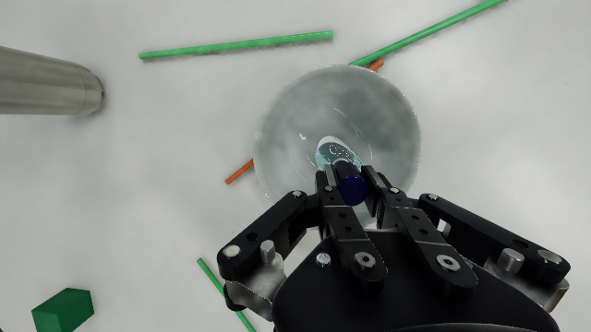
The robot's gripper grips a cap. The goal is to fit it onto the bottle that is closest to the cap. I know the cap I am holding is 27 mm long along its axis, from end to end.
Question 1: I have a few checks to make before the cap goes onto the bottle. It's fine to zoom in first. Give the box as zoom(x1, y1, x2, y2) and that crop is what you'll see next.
zoom(300, 130, 400, 230)
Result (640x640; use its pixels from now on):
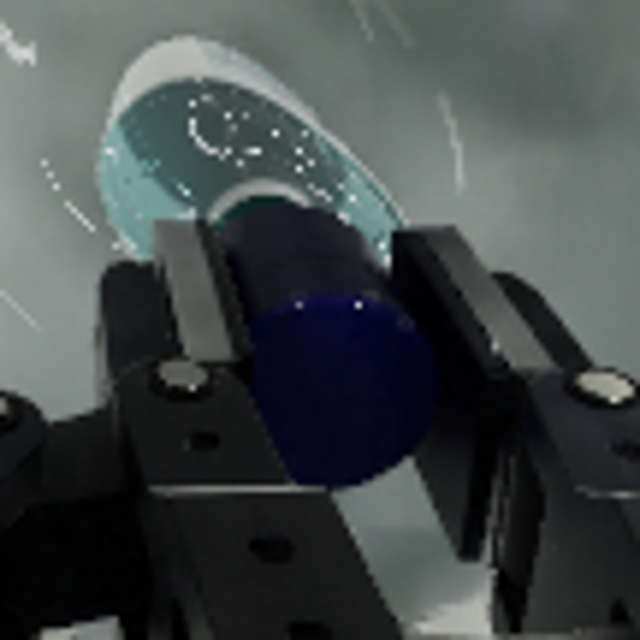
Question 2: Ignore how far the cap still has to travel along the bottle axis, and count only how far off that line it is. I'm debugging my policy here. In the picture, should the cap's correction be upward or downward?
Upward
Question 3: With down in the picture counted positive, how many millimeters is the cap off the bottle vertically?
4.1 mm
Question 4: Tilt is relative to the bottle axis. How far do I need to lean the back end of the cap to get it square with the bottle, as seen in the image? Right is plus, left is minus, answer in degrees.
-6°
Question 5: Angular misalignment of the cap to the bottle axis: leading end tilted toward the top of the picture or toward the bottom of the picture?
up
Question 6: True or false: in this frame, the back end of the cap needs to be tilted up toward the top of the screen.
True
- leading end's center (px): [283, 290]
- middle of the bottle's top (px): [262, 236]
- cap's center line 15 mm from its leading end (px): [306, 348]
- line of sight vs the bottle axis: 12°
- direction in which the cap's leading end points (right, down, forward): [0.03, -0.40, 0.92]
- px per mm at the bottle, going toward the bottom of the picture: 7.3
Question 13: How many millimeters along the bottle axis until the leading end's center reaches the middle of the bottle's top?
Hard to tell when looking along the axis: about 6 to 26 mm. A side view would settle it.
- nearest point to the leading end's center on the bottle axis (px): [271, 258]
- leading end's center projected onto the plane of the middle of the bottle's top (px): [274, 266]
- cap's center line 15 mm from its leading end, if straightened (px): [295, 322]
